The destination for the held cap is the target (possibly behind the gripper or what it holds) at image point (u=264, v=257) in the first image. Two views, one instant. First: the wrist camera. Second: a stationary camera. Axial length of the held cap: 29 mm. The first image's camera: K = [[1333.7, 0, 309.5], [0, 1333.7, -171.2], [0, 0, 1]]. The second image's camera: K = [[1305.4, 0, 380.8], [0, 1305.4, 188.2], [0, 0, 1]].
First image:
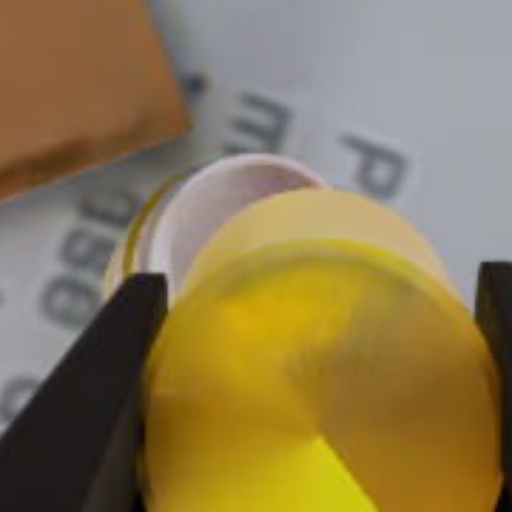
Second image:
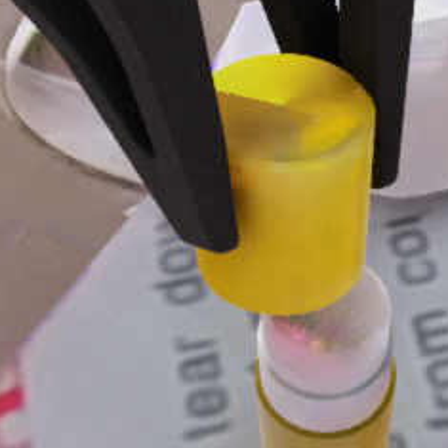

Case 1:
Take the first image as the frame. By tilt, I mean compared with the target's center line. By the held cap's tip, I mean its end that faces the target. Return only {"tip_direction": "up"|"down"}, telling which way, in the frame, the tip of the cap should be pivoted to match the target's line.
{"tip_direction": "down"}
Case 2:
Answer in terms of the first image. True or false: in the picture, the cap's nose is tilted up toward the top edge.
True
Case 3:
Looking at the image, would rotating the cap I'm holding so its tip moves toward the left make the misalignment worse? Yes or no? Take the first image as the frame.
No
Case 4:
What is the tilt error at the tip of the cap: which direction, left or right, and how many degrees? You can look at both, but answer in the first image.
Right, 9°
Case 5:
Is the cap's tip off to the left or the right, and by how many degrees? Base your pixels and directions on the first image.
The right, 9°
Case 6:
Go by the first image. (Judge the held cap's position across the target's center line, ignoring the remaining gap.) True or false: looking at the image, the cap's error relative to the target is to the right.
True
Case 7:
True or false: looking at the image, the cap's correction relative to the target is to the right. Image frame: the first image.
False
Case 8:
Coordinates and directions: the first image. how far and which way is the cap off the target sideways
3.7 mm right
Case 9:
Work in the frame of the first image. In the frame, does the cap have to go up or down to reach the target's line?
It has to go up in the frame.
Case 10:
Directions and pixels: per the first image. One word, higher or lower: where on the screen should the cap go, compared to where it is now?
higher
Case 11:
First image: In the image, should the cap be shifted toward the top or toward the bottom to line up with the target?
Toward the top
